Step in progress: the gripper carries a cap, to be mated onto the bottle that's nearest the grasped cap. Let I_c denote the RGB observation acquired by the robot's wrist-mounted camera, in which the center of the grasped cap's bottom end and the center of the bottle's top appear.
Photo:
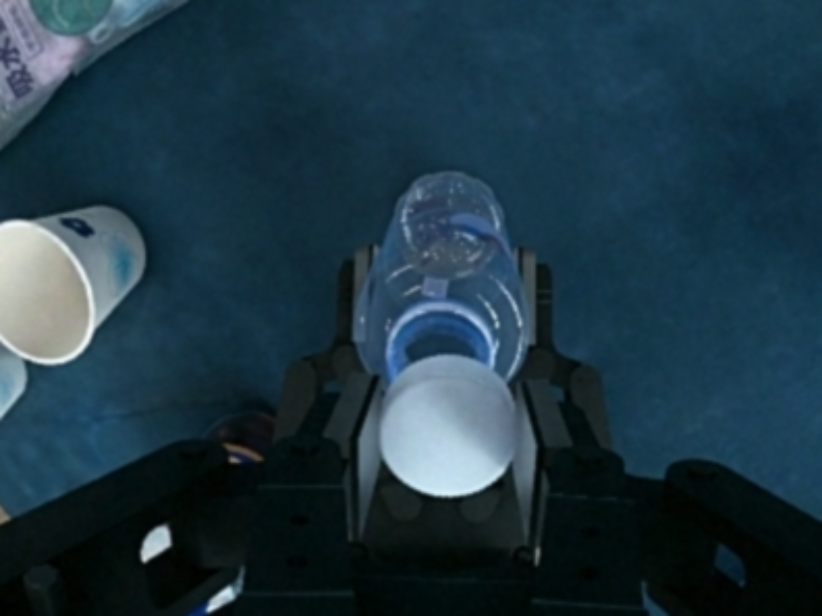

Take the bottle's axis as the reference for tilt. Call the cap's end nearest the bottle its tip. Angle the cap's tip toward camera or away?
toward
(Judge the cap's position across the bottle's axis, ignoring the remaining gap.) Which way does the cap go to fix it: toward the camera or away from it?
Away from the camera, 3 mm.
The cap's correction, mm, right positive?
-3 mm
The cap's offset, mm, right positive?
3 mm
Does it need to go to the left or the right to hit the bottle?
left
